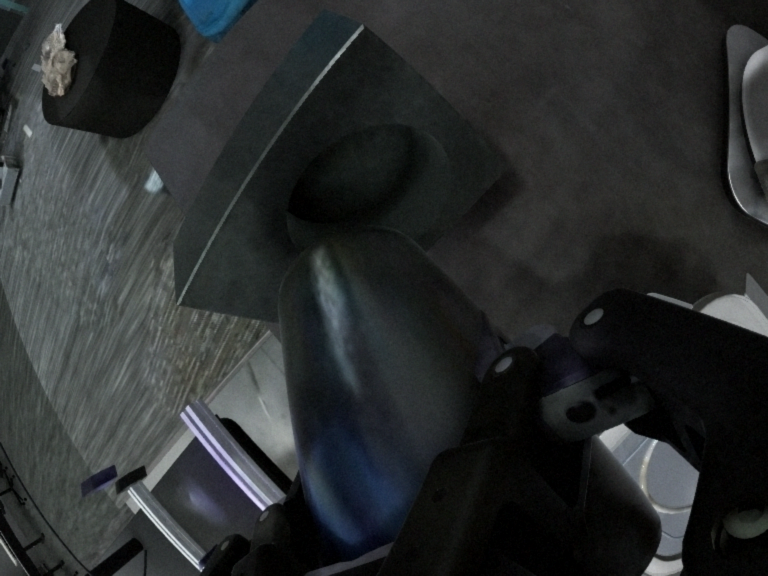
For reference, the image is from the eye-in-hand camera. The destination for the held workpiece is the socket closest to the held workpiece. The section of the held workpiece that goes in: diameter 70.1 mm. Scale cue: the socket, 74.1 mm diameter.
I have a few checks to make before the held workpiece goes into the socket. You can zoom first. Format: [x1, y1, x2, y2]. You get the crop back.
[130, 80, 600, 550]
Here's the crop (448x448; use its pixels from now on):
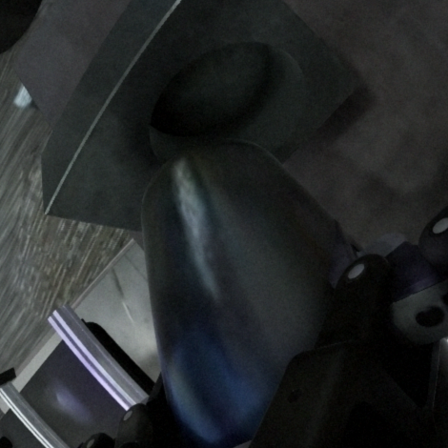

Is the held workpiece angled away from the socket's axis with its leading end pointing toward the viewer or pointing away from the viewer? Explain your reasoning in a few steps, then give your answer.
Leading end at [210, 195]
50 mm back along its center line: [260, 296]
If it were straight, that would be at [263, 297]
The difference has a component of 2.8 px toward the viewer
At about 0.95 px/mm, that's 2.8 / 0.95 = 2.9 mm
Its tail end leans asin(2.9 / 50) = 3° that way, so its leading end points away from the viewer
Final answer: Away

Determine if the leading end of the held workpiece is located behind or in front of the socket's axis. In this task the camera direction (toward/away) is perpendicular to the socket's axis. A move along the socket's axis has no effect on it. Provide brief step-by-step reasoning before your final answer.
Leading end at [210, 195], socket at [233, 119]
Gap along the axis ≈ 21.9 mm
Pushed straight in, it lands at [193, 161]
Its miss has a component of 15.9 px away from the viewer
Scale that way ≈ 1.57 px/mm
Offset = 15.9 / 1.57 = 10.1 mm
Final answer: Behind
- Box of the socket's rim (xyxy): [149, 41, 305, 181]
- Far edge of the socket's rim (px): [255, 166]
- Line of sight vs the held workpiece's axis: 50°
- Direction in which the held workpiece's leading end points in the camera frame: [-0.39, -0.70, 0.61]
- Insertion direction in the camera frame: [-0.41, -0.72, 0.56]
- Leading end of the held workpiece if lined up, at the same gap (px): [255, 151]
